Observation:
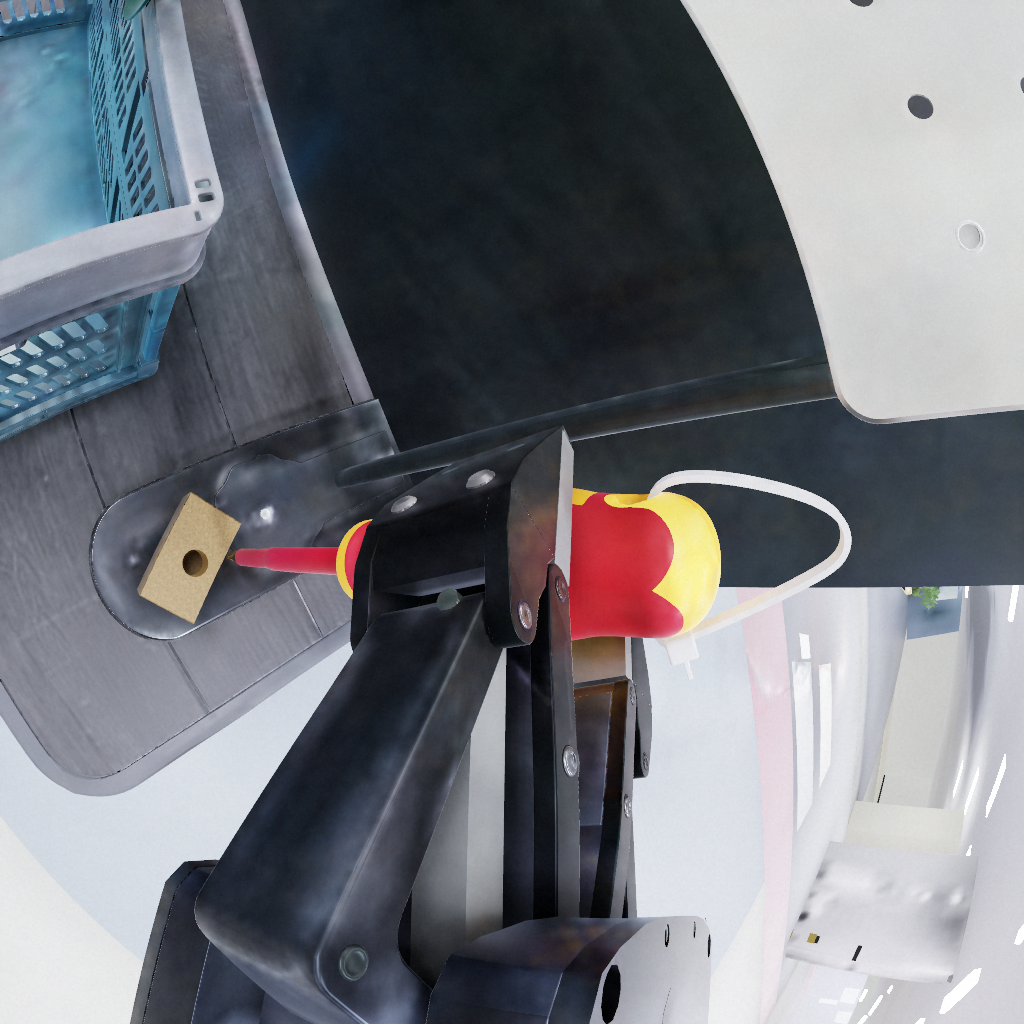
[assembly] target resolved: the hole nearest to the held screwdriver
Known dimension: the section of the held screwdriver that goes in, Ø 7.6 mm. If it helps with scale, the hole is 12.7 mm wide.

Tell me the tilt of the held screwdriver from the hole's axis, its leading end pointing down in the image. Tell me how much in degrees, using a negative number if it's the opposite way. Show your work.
Leading end at (228, 556)
50 mm back along its center line: (277, 559)
If it were straight, that would be at (256, 559)
The difference has a component of 0.1 px down in the image
At about 2.67 px/mm, that's 0.1 / 2.67 = 0.0 mm
Its tail end leans asin(0.0 / 50) = 0° that way
Final answer: 0

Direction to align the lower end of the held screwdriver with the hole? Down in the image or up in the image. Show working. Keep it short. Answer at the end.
Leading end at (228, 556), hole at (195, 563)
Gap along the axis ≈ 5.0 mm
Pushed straight in, it lands at (226, 556)
Its miss has a component of 7.5 px up in the image
Scale that way ≈ 2.17 px/mm
Offset = 7.5 / 2.17 = 3.5 mm
Final answer: down

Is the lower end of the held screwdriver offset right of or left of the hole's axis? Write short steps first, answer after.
Leading end at (228, 556), hole at (195, 563)
Gap along the axis ≈ 5.0 mm
Pushed straight in, it lands at (226, 556)
Its miss has a component of 31.4 px right
Scale that way ≈ 2.02 px/mm
Offset = 31.4 / 2.02 = 15.5 mm
Final answer: right

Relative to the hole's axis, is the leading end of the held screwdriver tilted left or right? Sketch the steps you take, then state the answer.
Leading end at (228, 556)
50 mm back along its center line: (277, 559)
If it were straight, that would be at (256, 559)
The difference has a component of 21.7 px right
At about 2.47 px/mm, that's 21.7 / 2.47 = 8.8 mm
Its tail end leans asin(8.8 / 50) = 10° that way, so its leading end points left
Final answer: left
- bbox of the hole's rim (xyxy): [182, 549, 208, 576]
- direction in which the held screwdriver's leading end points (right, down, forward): [-0.81, 0.05, 0.58]
